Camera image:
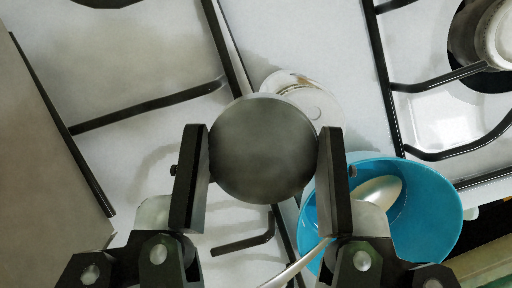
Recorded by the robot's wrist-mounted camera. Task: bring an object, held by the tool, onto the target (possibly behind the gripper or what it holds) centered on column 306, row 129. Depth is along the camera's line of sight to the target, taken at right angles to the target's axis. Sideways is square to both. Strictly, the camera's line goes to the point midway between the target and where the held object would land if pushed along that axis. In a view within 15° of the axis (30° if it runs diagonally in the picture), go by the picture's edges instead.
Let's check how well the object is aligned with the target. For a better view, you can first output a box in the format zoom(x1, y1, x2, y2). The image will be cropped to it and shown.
zoom(160, 0, 420, 260)
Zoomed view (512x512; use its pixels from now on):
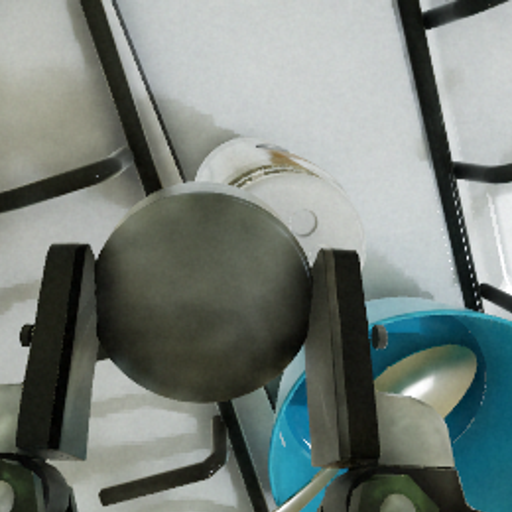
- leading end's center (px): (201, 283)
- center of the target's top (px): (287, 255)
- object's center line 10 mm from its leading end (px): (201, 299)
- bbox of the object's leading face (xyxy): [100, 181, 302, 372]
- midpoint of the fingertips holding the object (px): (203, 256)
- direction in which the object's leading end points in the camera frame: [0.01, -0.33, 0.94]
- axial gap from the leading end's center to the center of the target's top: 12.7 mm
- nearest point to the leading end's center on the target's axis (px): (298, 271)
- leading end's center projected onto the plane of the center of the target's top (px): (199, 265)
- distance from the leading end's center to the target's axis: 21.4 mm
